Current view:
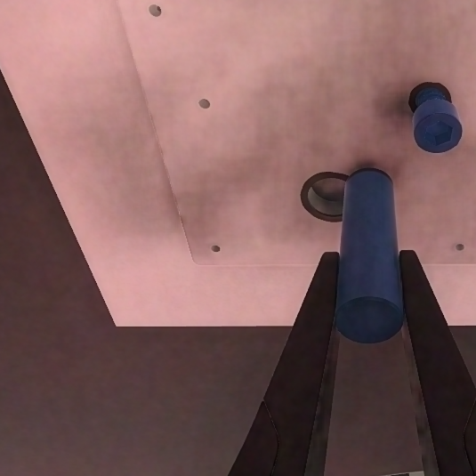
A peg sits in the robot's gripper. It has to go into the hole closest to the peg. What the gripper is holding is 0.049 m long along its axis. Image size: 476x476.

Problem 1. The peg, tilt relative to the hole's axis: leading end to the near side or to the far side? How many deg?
Far side, 1°
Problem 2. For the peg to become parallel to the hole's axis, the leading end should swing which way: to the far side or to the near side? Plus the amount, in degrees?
Near side, 1°
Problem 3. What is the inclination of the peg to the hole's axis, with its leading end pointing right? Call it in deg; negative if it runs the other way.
-1
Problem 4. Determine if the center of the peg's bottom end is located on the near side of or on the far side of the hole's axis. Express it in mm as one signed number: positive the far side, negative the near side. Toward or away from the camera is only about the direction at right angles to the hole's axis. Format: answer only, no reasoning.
-8.1
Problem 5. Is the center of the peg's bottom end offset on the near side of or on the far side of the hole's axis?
Near side
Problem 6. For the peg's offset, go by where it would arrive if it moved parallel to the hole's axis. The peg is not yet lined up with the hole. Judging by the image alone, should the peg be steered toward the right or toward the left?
Toward the left
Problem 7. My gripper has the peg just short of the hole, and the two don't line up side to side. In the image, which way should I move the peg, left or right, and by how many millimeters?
Left, 12.0 mm
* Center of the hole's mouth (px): (332, 197)
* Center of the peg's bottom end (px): (369, 186)
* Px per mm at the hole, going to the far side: 2.3
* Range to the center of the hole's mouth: 15.4 cm
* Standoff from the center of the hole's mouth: 2.5 mm
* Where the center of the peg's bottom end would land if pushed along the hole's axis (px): (369, 181)
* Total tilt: 2°
